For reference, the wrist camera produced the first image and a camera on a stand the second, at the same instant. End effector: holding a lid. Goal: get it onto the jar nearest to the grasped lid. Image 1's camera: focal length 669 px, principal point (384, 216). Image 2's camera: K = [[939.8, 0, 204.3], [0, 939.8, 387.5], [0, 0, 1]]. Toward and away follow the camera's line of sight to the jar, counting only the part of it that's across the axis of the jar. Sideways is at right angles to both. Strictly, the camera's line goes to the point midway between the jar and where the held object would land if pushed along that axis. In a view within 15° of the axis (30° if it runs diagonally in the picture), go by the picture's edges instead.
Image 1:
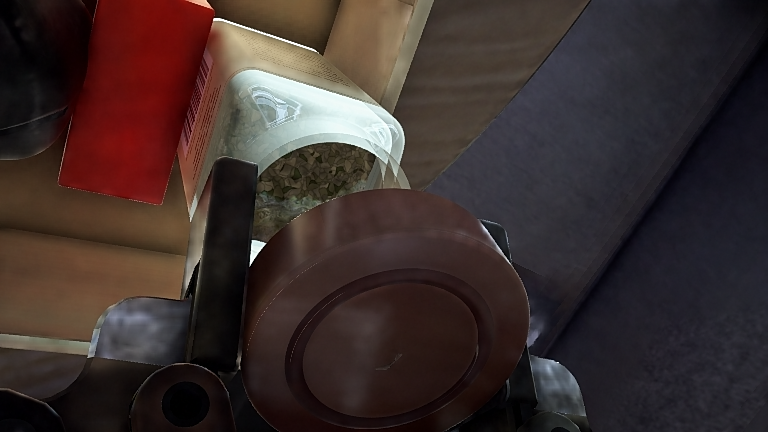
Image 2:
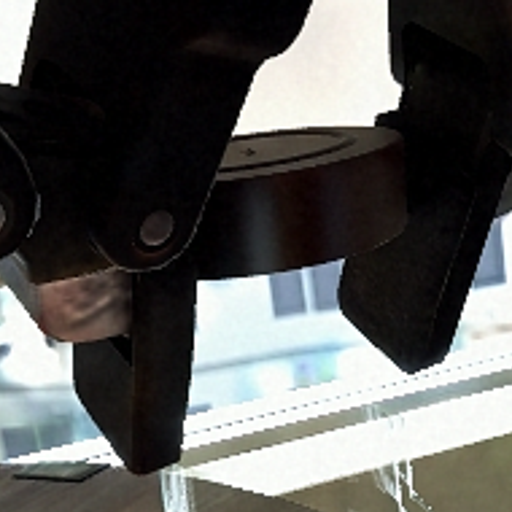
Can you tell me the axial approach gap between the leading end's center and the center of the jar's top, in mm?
30.3
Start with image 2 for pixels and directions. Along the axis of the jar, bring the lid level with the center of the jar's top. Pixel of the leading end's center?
(282, 433)
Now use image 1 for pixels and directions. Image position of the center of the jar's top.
(324, 223)
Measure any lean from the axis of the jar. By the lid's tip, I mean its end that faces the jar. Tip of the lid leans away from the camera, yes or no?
No
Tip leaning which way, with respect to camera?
Toward the camera.
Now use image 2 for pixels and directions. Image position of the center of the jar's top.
(278, 434)
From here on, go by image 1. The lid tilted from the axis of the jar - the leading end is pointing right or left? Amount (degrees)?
7.9 deg right
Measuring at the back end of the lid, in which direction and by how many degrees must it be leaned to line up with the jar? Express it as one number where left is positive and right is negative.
-7.9°
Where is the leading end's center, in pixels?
(374, 303)
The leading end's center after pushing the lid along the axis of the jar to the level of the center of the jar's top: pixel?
(327, 225)
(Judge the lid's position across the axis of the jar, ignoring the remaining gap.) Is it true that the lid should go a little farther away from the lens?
No
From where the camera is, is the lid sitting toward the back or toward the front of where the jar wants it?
back
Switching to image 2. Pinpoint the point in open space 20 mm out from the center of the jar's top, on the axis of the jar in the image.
(259, 307)
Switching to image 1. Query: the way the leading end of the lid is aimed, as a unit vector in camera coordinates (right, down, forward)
[-0.23, -0.52, 0.82]
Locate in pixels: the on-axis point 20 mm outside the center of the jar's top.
(353, 271)
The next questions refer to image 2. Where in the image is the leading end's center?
(254, 237)
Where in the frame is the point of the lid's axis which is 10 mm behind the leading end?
(246, 168)
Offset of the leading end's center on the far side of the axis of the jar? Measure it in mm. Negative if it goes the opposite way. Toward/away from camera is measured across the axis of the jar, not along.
0.2
